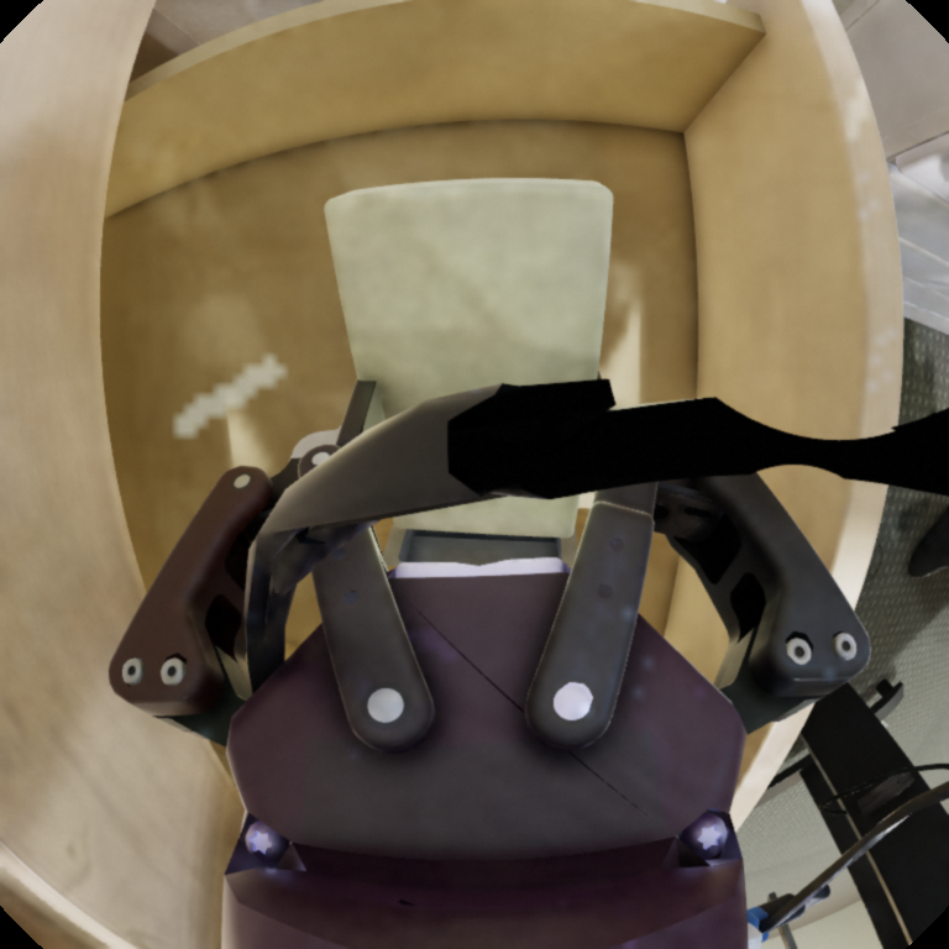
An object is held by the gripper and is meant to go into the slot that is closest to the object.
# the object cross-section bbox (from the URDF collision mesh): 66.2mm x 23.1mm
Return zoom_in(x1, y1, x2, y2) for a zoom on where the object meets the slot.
zoom_in(250, 160, 790, 700)
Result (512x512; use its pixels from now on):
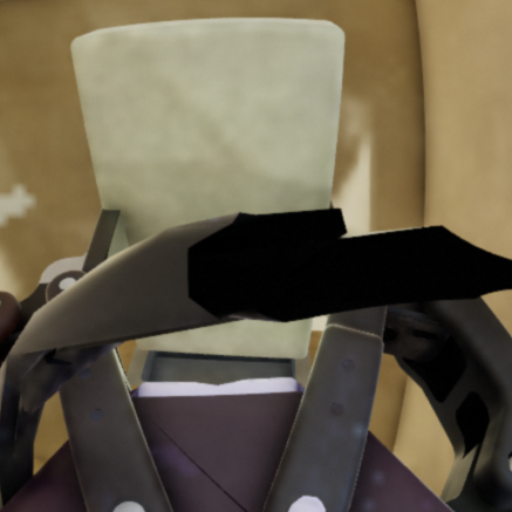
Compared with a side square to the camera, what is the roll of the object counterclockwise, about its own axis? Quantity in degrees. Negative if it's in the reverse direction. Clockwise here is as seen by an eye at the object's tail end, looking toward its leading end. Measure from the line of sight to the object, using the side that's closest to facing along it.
-8
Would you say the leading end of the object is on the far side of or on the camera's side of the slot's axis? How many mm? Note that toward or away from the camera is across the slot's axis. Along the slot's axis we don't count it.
3.5 mm to the camera's side
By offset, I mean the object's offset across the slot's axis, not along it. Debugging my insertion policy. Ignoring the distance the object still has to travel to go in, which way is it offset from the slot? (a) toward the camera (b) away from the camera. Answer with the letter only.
a
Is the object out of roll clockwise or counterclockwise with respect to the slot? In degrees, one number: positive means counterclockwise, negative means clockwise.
-1
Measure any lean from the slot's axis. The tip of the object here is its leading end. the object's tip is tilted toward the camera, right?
no
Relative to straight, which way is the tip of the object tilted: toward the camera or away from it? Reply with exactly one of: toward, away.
away
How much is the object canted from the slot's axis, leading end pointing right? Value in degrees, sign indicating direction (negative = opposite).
0
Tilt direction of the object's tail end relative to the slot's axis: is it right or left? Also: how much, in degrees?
0 deg
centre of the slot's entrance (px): (219, 364)
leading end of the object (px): (223, 335)
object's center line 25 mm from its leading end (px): (220, 288)
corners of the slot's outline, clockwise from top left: (151, 341), (294, 347), (296, 389), (139, 381)
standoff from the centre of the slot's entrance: 22.0 mm
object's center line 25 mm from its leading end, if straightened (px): (220, 286)
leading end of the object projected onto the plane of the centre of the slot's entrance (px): (224, 370)
